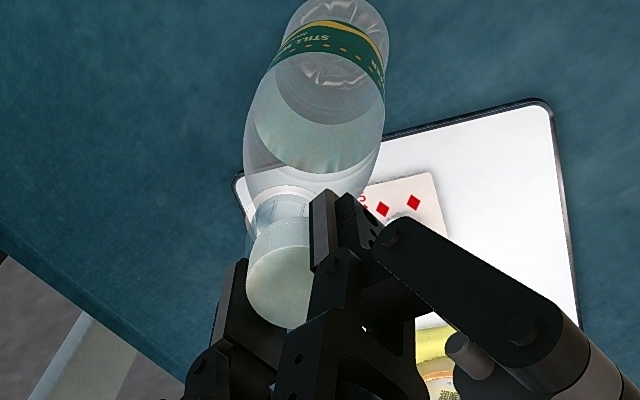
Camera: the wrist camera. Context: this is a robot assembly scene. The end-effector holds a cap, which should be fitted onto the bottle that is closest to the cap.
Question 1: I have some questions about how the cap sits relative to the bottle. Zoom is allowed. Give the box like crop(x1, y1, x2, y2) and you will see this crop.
crop(170, 120, 390, 340)
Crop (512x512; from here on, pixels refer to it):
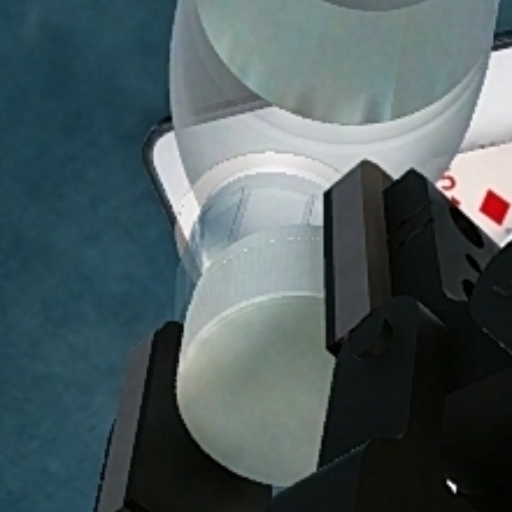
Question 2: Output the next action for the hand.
Swing the cap's tail end 6° to the left and 3° further from the camera, pivoting on its leading end. Shift the cap 0.6 cm to the left and 0.4 cm further from the camera. Then guide it straight on.
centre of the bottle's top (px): [261, 312]
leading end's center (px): [304, 319]
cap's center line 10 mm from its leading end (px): [302, 365]
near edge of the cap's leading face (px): [326, 224]
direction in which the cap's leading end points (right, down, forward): [-0.01, -0.51, 0.86]
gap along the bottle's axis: 0.4 cm
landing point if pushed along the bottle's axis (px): [308, 299]
